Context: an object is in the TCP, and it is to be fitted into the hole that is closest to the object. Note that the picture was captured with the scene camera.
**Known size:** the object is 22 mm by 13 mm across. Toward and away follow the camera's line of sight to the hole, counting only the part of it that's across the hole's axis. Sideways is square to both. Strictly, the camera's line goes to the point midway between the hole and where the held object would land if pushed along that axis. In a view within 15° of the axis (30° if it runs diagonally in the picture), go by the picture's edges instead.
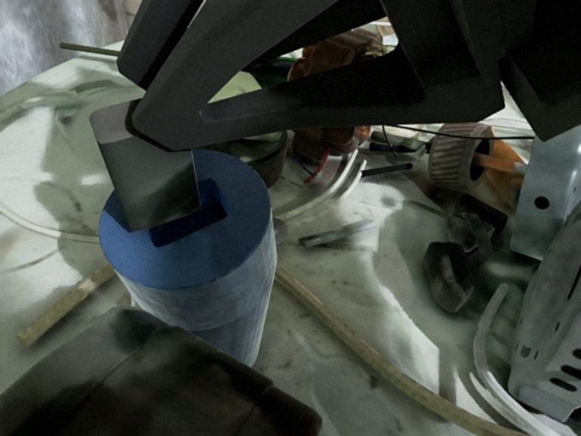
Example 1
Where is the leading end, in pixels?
x=162, y=208

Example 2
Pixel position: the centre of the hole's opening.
x=184, y=211

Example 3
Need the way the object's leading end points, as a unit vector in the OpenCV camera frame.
[-0.04, 0.63, 0.78]

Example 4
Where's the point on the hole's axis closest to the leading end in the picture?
x=183, y=207

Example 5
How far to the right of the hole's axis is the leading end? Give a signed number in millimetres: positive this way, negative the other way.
-6.0

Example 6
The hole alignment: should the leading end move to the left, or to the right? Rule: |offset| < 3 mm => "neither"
Right

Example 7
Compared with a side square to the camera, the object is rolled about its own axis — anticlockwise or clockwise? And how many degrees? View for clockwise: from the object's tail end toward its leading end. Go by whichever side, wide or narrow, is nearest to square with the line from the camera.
5° anticlockwise

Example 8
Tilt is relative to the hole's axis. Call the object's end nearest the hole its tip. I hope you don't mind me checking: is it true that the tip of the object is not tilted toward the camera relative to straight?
No

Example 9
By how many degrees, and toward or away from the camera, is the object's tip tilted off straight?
2 degrees, toward the camera.

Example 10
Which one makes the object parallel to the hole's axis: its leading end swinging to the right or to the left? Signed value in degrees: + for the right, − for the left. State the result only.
6

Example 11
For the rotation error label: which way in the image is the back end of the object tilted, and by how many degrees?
Right, 6°

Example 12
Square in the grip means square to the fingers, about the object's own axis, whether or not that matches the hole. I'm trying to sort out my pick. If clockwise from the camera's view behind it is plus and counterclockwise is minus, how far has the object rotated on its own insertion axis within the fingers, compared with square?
-10°

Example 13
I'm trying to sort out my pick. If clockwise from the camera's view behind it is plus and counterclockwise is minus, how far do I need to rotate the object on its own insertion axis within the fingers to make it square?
10°

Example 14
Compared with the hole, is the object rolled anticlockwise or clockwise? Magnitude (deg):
3° clockwise

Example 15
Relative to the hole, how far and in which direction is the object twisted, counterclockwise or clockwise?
It's twisted 3° clockwise.

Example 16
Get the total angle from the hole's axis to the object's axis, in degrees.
6
